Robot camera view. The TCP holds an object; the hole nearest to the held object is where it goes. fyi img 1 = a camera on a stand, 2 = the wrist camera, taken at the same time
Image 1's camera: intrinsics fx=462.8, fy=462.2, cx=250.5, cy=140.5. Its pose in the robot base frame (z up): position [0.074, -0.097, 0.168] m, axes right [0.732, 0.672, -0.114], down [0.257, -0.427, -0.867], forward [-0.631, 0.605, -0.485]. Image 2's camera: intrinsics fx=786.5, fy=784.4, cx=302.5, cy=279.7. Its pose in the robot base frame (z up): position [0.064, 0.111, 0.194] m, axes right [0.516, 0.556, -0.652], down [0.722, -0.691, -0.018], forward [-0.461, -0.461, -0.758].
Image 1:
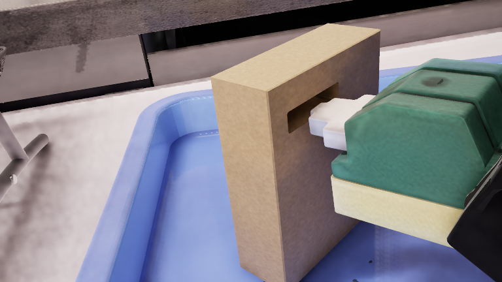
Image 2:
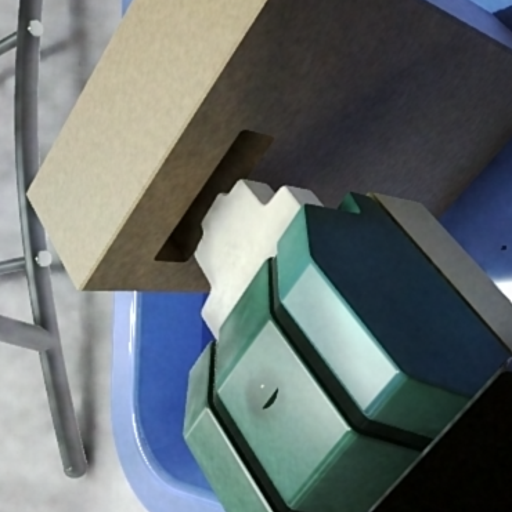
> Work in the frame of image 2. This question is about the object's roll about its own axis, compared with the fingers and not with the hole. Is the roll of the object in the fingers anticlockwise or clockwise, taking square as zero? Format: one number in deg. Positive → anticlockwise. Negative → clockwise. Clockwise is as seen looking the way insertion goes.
0
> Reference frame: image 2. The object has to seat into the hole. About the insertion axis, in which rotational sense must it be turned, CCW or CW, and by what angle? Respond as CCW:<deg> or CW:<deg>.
CW:2
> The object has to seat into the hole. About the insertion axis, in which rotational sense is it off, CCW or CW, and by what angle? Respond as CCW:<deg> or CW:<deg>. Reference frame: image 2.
CCW:2
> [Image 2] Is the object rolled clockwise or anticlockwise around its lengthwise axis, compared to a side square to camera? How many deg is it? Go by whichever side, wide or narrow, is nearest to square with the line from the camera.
34° anticlockwise
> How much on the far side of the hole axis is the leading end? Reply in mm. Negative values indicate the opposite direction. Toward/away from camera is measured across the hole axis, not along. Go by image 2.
2.9
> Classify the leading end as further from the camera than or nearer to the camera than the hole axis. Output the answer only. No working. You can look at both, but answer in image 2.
Further
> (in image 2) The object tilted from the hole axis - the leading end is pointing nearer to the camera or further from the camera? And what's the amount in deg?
5° further
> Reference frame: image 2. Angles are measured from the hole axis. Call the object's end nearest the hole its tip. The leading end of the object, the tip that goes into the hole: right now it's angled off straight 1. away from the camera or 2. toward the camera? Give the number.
1
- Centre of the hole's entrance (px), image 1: [314, 106]
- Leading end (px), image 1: [316, 114]
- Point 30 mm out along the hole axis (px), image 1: [382, 124]
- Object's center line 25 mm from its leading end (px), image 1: [373, 123]
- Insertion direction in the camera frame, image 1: [-0.73, -0.26, 0.63]
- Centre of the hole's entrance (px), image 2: [212, 200]
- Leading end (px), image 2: [223, 209]
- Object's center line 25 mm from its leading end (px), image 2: [282, 294]
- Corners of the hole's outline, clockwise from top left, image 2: [242, 128], [275, 137], [186, 262], [152, 260]
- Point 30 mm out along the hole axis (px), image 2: [288, 311]
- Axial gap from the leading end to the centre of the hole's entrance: 1.3 mm
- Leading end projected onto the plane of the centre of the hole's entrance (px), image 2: [220, 205]
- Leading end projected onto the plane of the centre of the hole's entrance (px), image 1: [313, 113]
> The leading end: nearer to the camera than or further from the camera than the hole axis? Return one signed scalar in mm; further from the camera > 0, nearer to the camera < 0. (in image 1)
0.7
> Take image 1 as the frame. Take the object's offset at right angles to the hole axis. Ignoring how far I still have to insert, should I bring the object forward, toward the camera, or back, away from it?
I should bring it forward.
